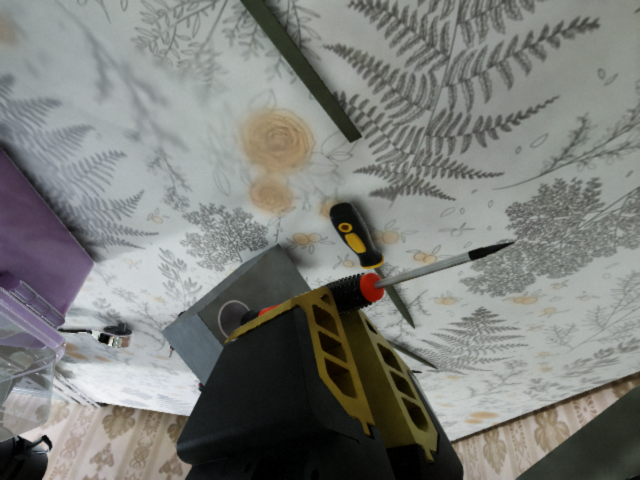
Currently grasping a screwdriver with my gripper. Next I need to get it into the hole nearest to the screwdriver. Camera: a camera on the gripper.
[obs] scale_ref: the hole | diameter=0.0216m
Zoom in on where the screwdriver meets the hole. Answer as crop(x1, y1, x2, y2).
crop(200, 270, 310, 380)
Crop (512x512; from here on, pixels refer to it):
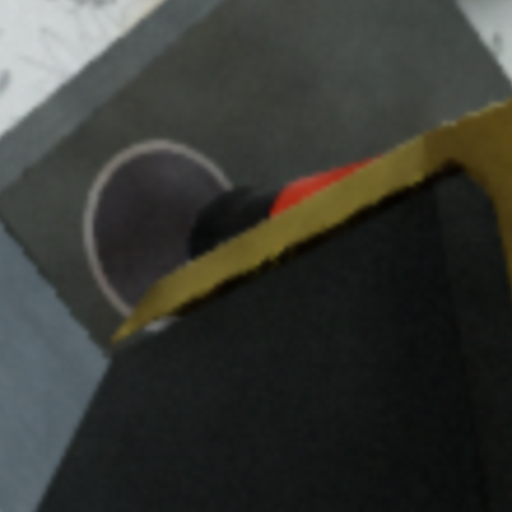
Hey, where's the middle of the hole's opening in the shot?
(170, 235)
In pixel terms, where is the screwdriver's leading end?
(241, 255)
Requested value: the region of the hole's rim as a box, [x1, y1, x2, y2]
[93, 150, 242, 325]
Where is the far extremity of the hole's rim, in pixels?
(235, 210)
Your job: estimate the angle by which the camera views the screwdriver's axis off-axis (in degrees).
30°
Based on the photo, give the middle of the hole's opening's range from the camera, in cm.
21.4 cm
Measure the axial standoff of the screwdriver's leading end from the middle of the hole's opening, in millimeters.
9.7 mm
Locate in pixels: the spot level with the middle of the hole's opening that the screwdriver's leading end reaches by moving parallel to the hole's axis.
(193, 274)
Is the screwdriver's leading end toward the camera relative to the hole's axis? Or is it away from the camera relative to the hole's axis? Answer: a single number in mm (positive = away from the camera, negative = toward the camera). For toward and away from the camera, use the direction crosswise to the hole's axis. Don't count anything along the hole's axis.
1.3
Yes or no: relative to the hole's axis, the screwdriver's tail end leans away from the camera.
No
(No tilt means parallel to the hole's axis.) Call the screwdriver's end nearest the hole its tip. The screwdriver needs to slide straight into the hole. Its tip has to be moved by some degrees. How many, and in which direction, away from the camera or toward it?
9 degrees, toward the camera.
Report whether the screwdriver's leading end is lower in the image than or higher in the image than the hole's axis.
Lower
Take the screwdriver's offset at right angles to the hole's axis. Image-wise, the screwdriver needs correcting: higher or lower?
Higher
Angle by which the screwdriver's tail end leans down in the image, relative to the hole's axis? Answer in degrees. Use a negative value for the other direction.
2
